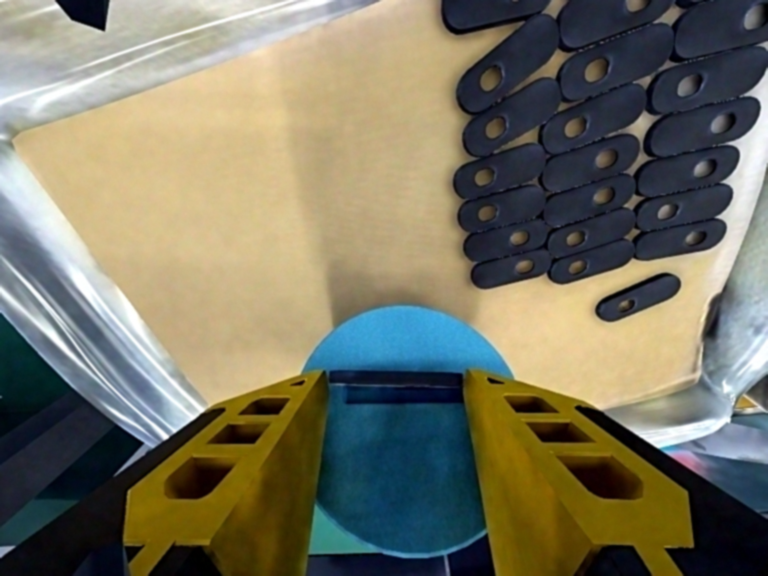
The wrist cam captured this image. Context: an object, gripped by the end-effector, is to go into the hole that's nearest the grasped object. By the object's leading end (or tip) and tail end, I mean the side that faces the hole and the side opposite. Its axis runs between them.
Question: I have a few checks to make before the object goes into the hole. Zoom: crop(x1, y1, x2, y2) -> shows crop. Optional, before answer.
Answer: crop(250, 230, 520, 500)
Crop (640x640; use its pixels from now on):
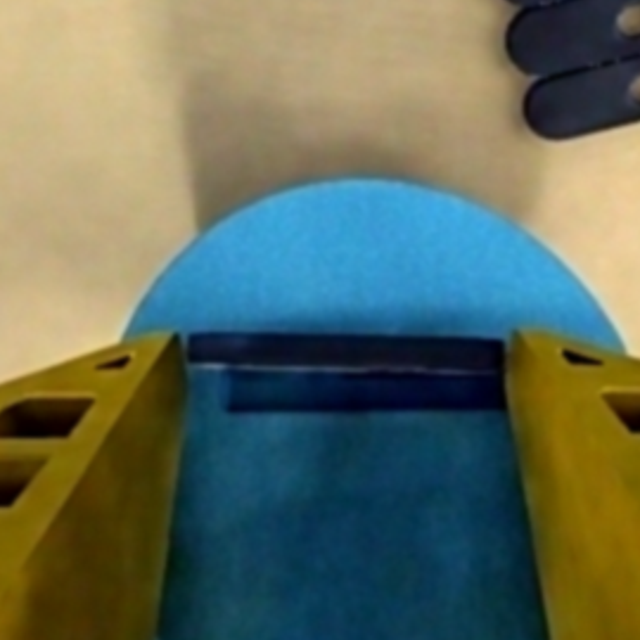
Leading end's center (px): [343, 357]
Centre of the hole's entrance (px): [369, 382]
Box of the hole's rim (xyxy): [215, 353, 528, 412]
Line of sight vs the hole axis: 21.8°
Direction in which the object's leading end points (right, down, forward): [0.03, 0.39, 0.92]
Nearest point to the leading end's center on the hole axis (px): [371, 358]
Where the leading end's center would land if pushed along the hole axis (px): [343, 380]
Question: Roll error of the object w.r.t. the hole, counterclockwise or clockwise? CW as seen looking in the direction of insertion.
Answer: Clockwise
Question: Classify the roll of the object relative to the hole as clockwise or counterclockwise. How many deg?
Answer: Clockwise, 1.7°
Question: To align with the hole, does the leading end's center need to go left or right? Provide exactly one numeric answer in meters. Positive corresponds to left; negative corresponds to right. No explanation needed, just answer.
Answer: -0.0047
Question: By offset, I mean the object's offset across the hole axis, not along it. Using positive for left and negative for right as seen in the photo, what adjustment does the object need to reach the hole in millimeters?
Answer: -4.7 mm
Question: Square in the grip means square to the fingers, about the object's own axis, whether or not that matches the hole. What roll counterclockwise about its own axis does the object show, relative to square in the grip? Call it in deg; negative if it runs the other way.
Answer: -1.4
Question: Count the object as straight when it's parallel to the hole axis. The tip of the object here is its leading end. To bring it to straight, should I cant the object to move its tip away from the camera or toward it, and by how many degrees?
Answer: Tip toward the camera, 21.2°
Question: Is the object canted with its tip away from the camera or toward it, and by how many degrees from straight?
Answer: Tip away from the camera, 21.2°
